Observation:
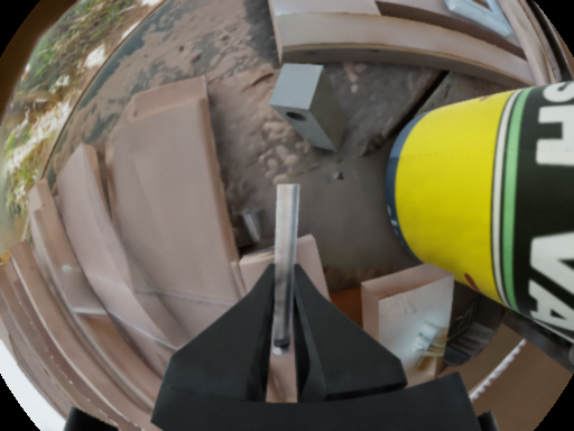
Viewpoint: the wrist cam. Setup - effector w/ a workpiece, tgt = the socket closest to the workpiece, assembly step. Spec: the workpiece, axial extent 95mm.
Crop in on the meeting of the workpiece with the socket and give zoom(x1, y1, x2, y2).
zoom(170, 60, 390, 280)
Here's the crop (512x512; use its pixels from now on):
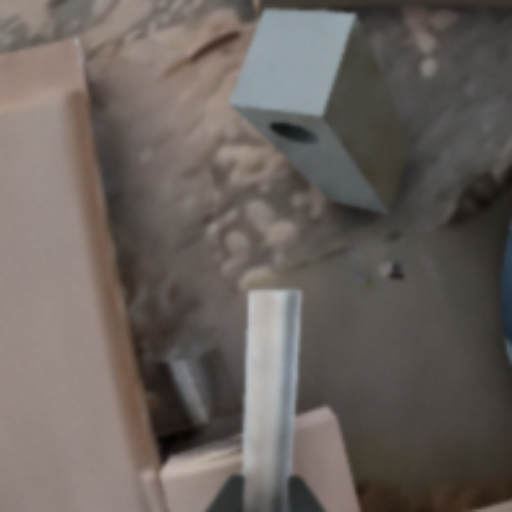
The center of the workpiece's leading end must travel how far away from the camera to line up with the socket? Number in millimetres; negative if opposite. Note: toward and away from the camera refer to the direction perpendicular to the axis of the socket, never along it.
12.1
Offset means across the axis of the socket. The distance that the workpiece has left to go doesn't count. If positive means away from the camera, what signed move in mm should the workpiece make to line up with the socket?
+12.1 mm
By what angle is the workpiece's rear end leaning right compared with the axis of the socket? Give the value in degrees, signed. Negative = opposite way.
14.8
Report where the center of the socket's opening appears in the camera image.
(294, 133)
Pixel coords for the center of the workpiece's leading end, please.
(275, 288)
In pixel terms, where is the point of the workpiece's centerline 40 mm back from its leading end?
(267, 477)
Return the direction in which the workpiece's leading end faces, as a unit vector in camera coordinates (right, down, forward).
[0.04, -0.99, -0.11]
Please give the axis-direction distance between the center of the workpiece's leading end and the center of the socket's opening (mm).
36.3 mm
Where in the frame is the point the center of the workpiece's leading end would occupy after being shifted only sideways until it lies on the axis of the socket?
(247, 281)
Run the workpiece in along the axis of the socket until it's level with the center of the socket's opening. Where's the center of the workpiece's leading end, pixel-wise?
(326, 125)
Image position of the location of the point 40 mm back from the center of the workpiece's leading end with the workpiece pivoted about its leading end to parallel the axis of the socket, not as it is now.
(220, 469)
